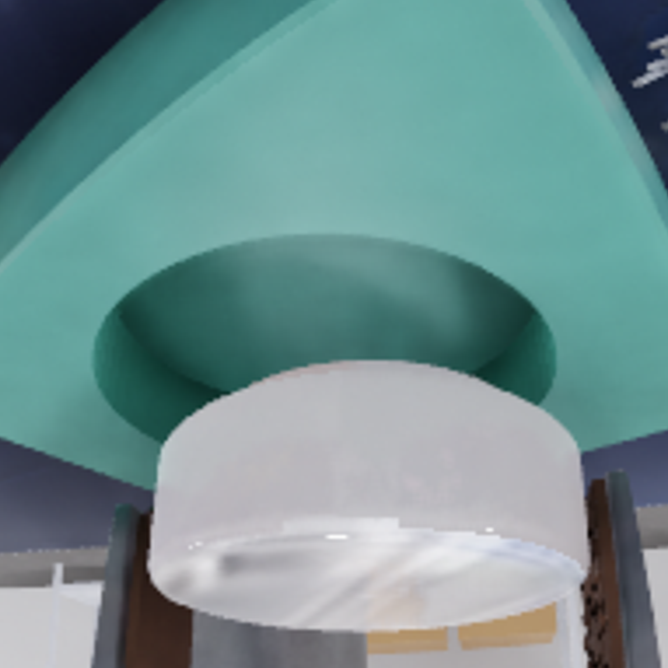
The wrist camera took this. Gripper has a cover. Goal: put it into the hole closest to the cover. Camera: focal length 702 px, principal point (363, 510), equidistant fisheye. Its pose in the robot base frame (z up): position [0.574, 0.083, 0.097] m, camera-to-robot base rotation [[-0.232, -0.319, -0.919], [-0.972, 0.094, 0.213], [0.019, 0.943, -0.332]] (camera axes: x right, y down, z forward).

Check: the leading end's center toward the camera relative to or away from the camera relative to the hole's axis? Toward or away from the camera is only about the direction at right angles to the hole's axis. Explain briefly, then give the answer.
Leading end at (370, 444), hole at (324, 388)
Gap along the axis ≈ 3.1 mm
Pushed straight in, it lands at (369, 430)
Its miss has a component of 41.7 px away from the camera
Scale that way ≈ 2.5 px/mm
Offset = 41.7 / 2.5 = 16.7 mm
Answer: away
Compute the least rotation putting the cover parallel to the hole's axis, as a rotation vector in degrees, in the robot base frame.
[1, -1, 0]
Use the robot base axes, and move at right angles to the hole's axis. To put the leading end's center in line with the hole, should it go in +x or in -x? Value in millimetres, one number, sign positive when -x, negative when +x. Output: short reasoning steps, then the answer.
Move right ≈ -8.3 mm, along [-0.25, -0.97, 0.00]
Move away from the camera ≈ -16.7 mm, along [-0.97, 0.25, 0.00]
x: -8.3 × -0.25 + -16.7 × -0.97 = 18.3 mm
Answer: -18.3
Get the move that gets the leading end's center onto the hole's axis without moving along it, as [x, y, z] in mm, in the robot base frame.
[18.2, 3.9, 0.0]
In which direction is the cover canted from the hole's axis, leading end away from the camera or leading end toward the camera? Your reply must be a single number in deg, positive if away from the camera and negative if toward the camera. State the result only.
+1
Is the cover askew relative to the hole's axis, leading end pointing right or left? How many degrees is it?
right, 1°
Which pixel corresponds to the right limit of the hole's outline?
(550, 389)
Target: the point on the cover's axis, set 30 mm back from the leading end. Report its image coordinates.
(370, 596)
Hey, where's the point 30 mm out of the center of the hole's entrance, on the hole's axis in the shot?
(324, 556)
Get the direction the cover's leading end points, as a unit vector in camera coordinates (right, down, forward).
[0.00, -0.94, 0.34]
